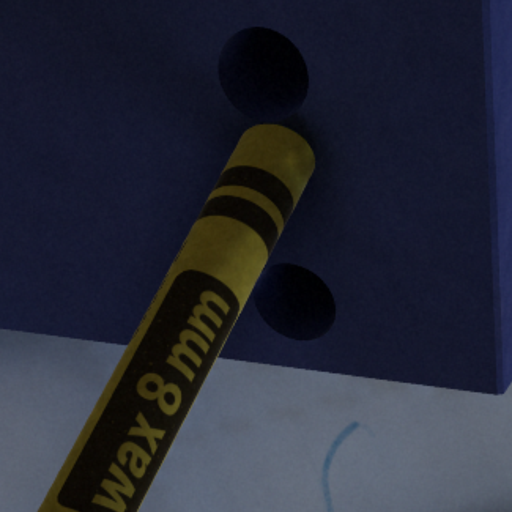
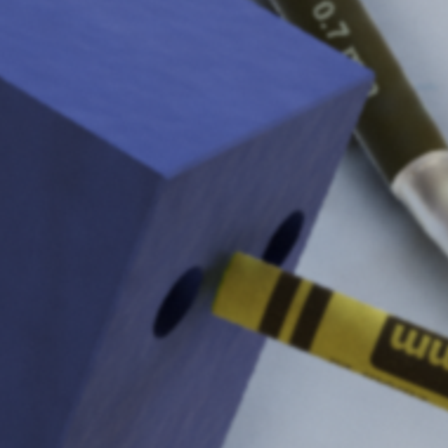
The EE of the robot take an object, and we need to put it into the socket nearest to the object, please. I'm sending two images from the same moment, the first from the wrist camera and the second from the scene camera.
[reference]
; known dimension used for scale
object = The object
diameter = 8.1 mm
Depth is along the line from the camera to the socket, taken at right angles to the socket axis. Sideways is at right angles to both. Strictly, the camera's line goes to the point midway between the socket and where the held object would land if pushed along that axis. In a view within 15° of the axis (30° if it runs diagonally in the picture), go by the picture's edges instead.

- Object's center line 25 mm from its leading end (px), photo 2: (416, 361)
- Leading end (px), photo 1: (278, 151)
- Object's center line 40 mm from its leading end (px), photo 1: (113, 463)
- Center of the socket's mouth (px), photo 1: (262, 75)
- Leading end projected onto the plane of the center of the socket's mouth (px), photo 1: (285, 144)
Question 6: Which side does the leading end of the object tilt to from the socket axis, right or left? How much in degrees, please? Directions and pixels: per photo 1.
Left, 13°
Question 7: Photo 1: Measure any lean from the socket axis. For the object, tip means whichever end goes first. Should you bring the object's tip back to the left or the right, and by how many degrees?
The right, 13°
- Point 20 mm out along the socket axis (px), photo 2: (317, 388)
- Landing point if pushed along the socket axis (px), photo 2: (212, 275)
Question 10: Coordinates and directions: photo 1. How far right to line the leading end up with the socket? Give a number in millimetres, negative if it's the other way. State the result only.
-6.6
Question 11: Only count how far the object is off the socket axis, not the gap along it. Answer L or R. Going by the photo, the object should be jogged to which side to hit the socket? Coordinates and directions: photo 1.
L
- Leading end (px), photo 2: (222, 281)
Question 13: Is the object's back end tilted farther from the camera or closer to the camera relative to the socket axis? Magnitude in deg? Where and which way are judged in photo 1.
Farther, 10°
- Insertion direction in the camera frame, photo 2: [-0.82, -0.49, 0.31]
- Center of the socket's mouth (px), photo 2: (177, 302)
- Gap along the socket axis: 1.6 mm
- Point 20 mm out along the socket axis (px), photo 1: (162, 172)
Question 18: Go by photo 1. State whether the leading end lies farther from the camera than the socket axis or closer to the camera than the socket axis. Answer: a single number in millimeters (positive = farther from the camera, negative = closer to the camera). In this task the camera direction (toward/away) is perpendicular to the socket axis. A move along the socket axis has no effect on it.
3.6
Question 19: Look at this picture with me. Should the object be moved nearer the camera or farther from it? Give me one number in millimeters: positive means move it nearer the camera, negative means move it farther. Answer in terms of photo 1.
+3.6 mm
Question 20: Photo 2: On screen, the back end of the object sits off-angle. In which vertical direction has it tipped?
Up
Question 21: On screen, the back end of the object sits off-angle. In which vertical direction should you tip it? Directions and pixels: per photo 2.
Down
